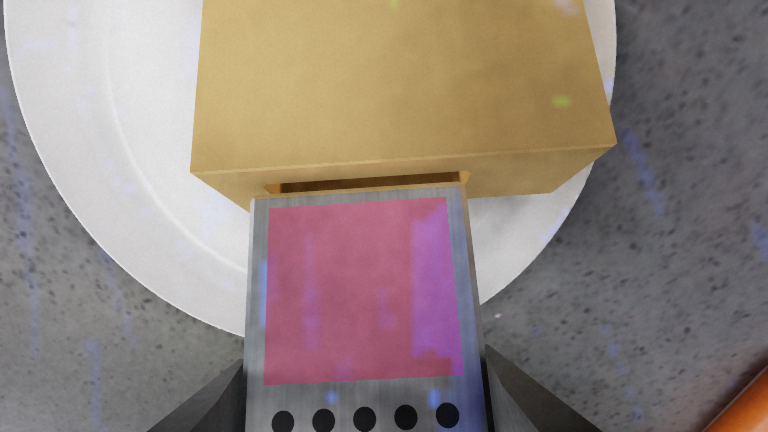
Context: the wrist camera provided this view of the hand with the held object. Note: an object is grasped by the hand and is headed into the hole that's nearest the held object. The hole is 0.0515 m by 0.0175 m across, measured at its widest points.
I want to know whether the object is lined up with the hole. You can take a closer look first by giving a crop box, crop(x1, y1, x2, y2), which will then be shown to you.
crop(180, 52, 560, 432)
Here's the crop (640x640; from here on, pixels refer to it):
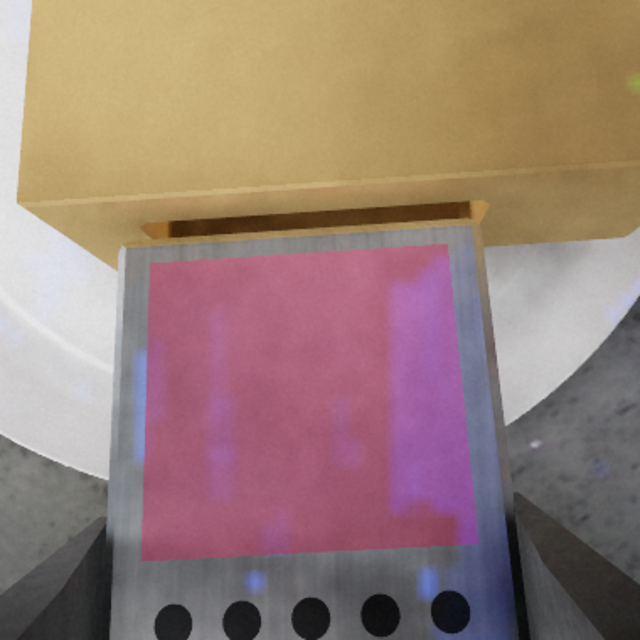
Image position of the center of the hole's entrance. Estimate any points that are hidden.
[317, 231]
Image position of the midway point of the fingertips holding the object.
[315, 549]
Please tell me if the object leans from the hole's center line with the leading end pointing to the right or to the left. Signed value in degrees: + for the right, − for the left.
0.4
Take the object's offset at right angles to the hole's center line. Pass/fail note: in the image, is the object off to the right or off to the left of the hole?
Off to the left
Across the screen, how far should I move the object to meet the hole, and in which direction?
2.3 mm to the right
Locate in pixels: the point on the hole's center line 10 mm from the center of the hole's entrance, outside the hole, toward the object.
[320, 293]
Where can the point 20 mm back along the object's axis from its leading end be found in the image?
[308, 380]
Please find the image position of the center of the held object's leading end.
[303, 243]
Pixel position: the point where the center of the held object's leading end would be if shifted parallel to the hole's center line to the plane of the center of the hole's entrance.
[302, 221]
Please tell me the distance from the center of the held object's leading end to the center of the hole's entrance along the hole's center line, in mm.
3.5 mm
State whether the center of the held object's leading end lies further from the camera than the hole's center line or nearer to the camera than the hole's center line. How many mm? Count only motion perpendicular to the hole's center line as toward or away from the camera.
nearer, 4.7 mm
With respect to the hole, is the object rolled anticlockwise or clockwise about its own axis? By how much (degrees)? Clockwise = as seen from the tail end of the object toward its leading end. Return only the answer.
anticlockwise, 1.0°
